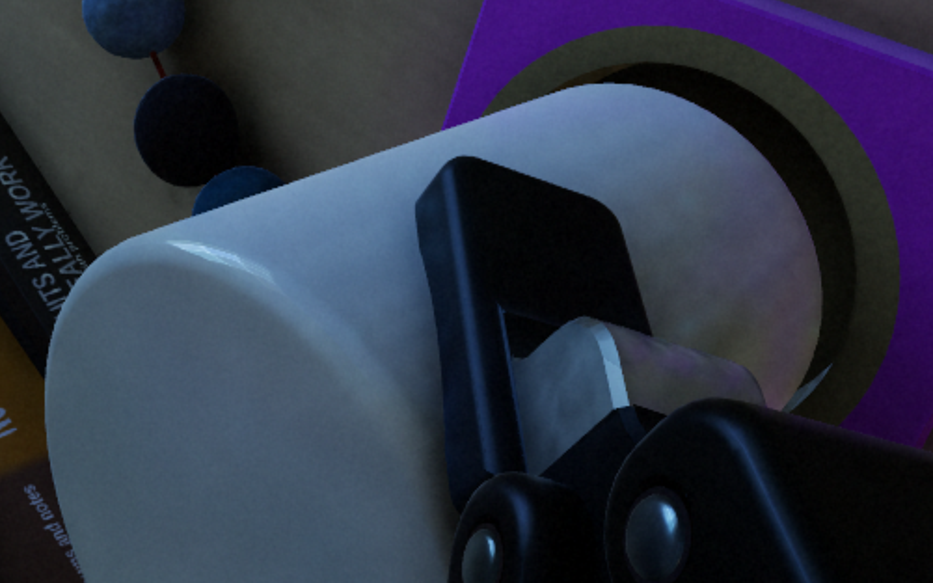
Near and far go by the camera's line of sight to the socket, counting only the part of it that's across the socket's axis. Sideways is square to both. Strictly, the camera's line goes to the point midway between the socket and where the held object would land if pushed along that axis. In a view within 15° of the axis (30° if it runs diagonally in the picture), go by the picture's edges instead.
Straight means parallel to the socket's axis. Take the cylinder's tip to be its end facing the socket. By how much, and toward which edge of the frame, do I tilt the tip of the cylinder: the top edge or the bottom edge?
3° toward the bottom edge
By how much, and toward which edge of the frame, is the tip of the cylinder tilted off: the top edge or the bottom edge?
3° toward the top edge
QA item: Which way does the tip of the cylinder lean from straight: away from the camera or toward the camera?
The tip leans 9° toward the camera.
